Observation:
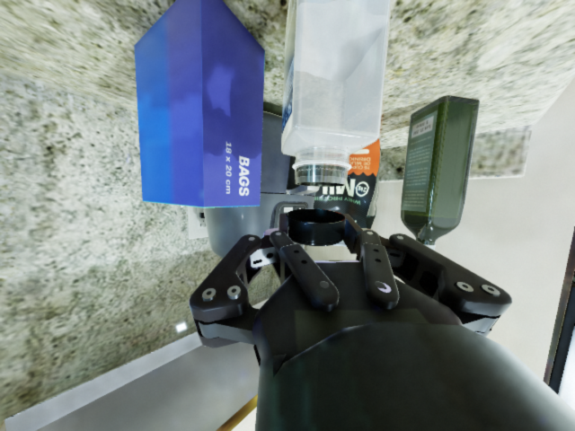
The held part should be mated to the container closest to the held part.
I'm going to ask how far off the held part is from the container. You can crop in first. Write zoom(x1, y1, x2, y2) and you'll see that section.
zoom(250, 140, 380, 270)
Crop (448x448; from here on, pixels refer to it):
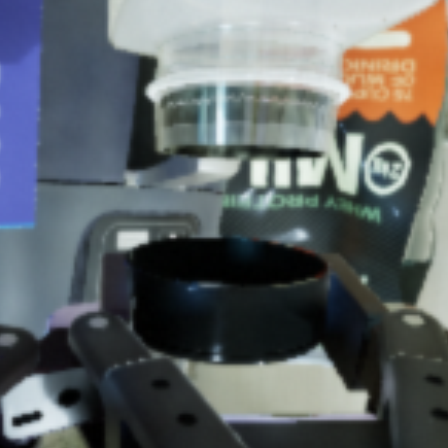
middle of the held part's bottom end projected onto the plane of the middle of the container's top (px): [230, 148]
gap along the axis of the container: 29.1 mm
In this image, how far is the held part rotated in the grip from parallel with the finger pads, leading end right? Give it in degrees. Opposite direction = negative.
0
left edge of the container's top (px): [156, 150]
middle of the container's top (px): [241, 153]
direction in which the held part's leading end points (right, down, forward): [0.01, -0.97, -0.26]
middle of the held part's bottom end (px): [224, 257]
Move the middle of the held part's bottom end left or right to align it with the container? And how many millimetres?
right, 3.0 mm
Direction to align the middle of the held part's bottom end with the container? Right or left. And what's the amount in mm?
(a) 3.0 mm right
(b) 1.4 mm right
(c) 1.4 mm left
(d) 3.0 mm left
a
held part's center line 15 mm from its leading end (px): [221, 310]
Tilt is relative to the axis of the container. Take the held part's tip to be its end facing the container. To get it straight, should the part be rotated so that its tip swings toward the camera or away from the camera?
Away from the camera
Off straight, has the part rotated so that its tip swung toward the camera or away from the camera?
Toward the camera
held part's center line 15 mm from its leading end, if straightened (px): [221, 312]
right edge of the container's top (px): [331, 155]
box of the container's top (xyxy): [156, 144, 331, 160]
